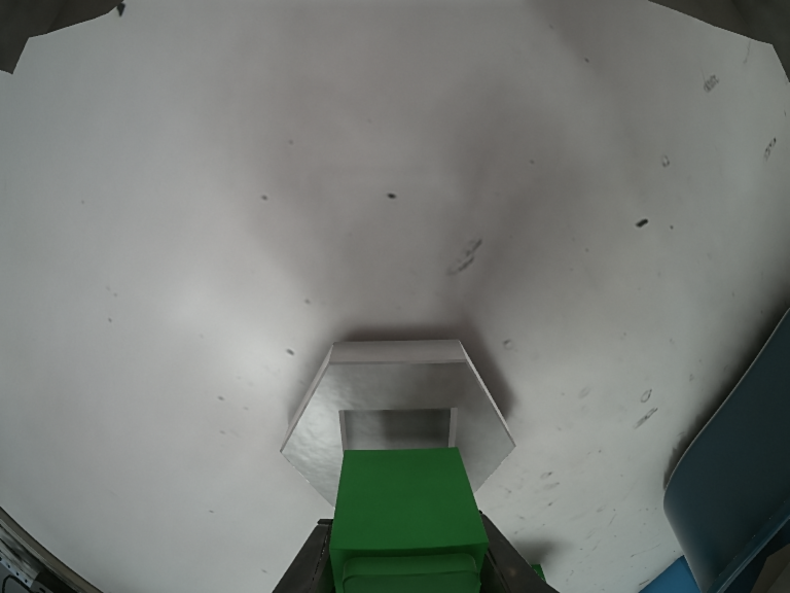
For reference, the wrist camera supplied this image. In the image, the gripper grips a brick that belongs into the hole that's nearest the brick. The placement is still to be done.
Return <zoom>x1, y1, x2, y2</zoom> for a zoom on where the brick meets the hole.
<zoom>270, 253, 610, 593</zoom>
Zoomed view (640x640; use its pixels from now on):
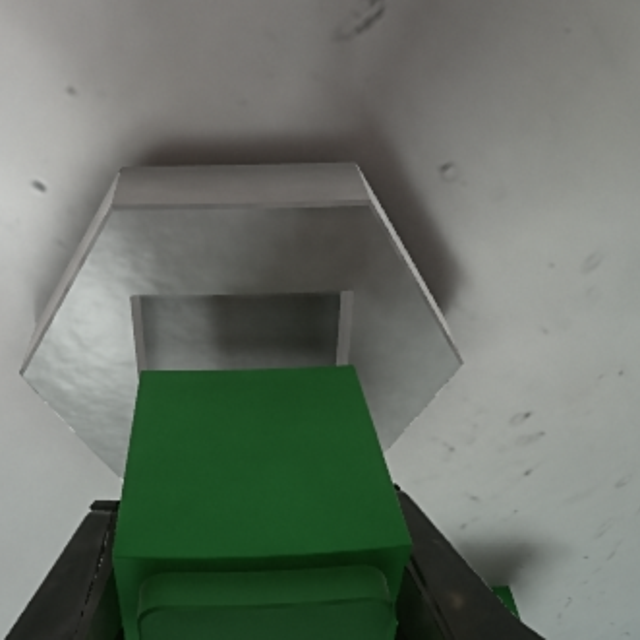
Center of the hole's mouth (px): (242, 379)
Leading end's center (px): (248, 451)
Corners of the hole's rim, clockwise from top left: (129, 295), (353, 290), (340, 446), (146, 450)
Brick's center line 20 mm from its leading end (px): (254, 539)
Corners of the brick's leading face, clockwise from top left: (140, 369), (354, 364), (342, 516), (153, 522)
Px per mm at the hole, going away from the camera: 4.7
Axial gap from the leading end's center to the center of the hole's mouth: 8.1 mm
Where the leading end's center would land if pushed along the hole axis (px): (246, 417)
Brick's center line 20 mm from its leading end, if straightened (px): (253, 551)

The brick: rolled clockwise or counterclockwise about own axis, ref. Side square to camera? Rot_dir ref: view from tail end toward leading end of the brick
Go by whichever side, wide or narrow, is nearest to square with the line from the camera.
Clockwise

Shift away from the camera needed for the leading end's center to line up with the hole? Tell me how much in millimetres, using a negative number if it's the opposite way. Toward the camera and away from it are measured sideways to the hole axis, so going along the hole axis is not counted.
-8.4

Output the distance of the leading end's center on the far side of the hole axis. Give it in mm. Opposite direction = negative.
8.4

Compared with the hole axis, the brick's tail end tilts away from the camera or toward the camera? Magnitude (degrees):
Toward, 7°

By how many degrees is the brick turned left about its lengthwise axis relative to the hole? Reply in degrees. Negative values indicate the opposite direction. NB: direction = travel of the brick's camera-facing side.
0

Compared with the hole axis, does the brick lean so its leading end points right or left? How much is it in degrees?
Left, 1°
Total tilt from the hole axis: 7°
